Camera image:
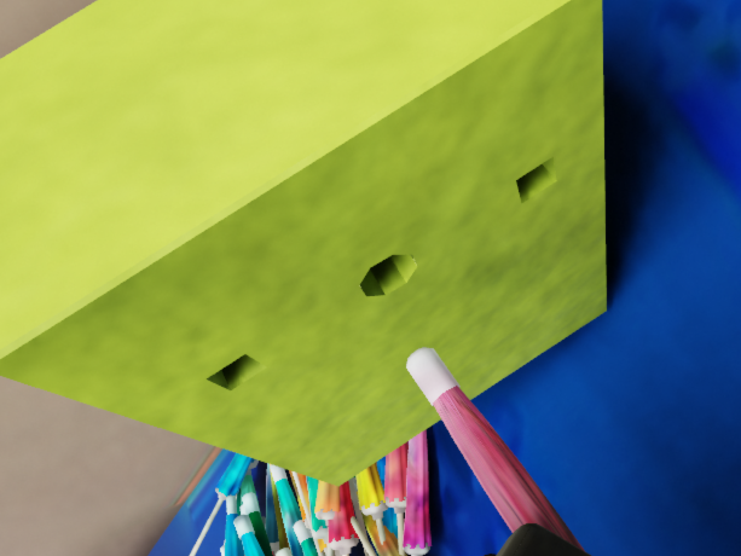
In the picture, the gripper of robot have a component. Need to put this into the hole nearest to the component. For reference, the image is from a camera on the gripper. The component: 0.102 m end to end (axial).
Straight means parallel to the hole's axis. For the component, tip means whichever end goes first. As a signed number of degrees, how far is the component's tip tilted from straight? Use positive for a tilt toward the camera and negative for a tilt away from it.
+5°

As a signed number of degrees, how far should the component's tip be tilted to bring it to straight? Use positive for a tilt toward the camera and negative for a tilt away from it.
-5°

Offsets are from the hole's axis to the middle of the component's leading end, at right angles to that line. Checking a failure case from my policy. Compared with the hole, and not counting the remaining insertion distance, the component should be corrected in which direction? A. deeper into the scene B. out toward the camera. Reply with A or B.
B

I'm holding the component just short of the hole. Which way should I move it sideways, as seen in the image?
Right.

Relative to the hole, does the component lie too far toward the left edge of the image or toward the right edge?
It lies too far toward the left edge.

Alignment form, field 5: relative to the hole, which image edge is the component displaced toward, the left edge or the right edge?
Left edge

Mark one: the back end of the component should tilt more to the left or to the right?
left

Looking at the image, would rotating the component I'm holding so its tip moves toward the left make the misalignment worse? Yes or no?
Yes
